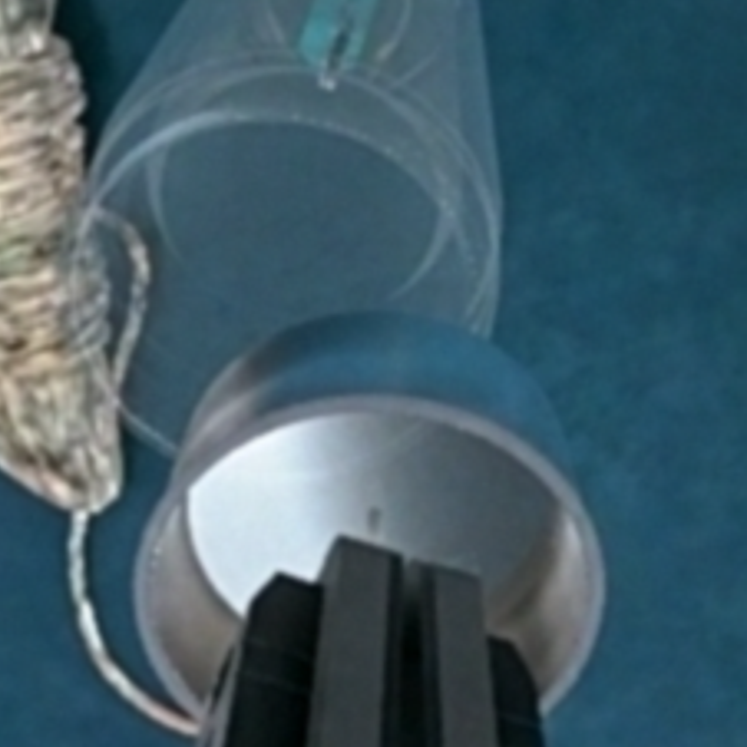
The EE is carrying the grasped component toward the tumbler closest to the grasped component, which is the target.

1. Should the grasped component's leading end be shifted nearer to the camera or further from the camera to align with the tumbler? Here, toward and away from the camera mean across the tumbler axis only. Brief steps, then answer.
Leading end at (376, 483), tumbler at (277, 303)
Gap along the axis ≈ 31.8 mm
Pushed straight in, it lands at (384, 354)
Its miss has a component of 36.6 px further from the camera
Scale that way ≈ 6.25 px/mm
Offset = 36.6 / 6.25 = 5.9 mm
Answer: Nearer
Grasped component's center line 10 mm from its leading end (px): (373, 533)
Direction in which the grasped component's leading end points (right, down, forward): [-0.05, -0.36, 0.93]
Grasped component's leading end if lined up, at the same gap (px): (249, 425)
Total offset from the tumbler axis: 17.0 mm
